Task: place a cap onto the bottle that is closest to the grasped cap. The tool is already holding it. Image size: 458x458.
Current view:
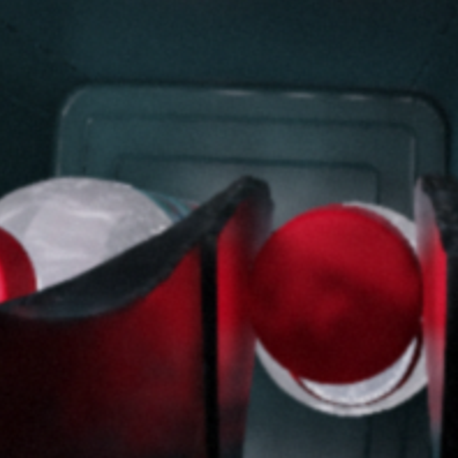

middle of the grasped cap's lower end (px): (339, 287)
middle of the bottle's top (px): (350, 344)
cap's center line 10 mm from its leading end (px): (335, 297)
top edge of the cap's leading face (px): (339, 203)
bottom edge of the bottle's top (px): (350, 405)
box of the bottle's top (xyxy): [287, 282, 412, 405]
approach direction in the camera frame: [-0.07, 0.05, 1.00]
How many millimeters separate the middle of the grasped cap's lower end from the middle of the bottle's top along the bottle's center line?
Hard to tell when looking along the axis: probably 0 to 8 mm. A side view would settle it.
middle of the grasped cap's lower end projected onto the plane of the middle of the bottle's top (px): (340, 285)
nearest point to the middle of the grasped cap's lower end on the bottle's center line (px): (350, 348)
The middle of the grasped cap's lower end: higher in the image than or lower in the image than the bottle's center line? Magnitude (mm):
higher, 11.6 mm
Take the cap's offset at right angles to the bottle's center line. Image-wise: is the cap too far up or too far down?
Too far up
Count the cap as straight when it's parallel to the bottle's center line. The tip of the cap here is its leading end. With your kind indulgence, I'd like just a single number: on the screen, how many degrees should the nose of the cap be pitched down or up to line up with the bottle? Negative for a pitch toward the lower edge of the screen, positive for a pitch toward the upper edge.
-6.4°
